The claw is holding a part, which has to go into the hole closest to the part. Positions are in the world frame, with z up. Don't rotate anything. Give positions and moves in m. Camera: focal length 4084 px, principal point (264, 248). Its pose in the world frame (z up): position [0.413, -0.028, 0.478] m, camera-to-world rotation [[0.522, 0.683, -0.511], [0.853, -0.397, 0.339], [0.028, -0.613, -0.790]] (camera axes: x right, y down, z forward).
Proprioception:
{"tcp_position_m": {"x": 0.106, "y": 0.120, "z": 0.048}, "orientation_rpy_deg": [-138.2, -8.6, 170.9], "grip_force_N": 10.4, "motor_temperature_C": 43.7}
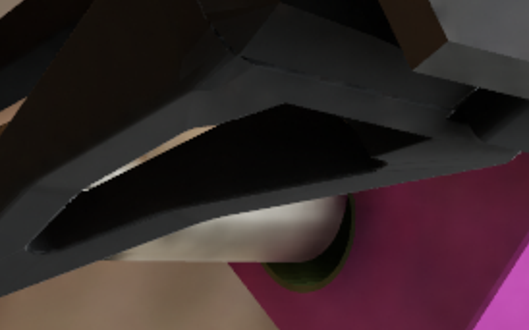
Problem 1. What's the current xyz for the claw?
{"x": 0.106, "y": 0.120, "z": 0.048}
